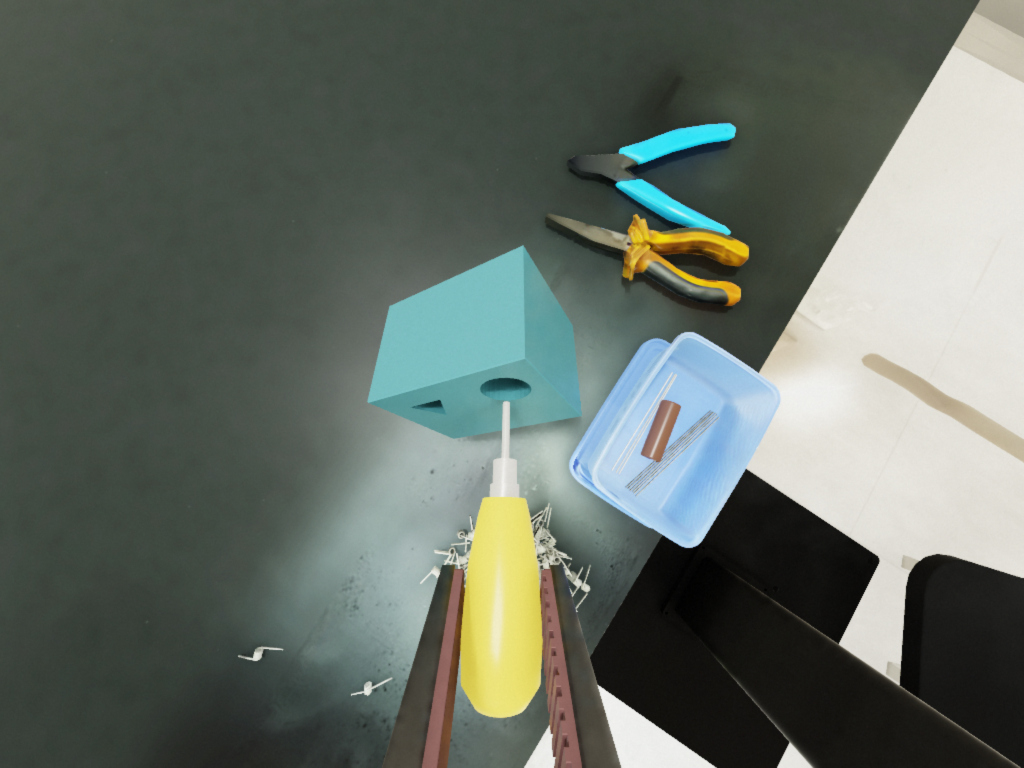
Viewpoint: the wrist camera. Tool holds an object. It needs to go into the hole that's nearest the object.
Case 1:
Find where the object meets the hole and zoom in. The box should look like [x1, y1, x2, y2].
[360, 350, 600, 590]
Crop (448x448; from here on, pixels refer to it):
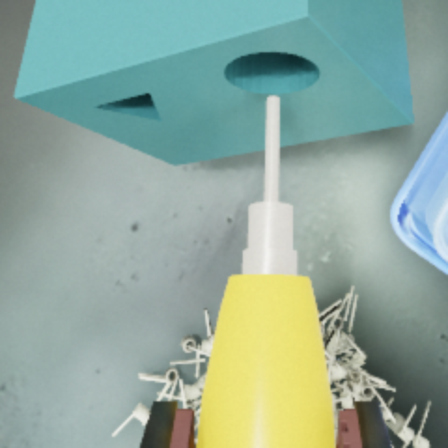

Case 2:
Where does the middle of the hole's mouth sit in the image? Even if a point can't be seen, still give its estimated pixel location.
[272, 74]

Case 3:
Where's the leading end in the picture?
[273, 98]

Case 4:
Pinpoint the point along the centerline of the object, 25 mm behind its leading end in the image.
[271, 211]

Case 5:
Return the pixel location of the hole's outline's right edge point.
[320, 75]

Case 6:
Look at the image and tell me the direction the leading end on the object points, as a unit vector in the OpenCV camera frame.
[0.01, -0.91, 0.41]

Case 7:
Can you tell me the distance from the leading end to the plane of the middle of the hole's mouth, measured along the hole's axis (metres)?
0.0021

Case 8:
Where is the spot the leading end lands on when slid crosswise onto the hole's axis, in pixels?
[271, 83]

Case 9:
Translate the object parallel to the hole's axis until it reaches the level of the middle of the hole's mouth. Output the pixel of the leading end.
[273, 89]

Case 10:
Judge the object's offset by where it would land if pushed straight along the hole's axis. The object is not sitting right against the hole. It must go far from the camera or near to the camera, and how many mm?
Near to the camera, by 7.9 mm.

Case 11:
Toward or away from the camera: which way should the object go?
Toward the camera

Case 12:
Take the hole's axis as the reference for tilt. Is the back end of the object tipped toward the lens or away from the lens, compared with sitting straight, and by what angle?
Away from the lens, 3°
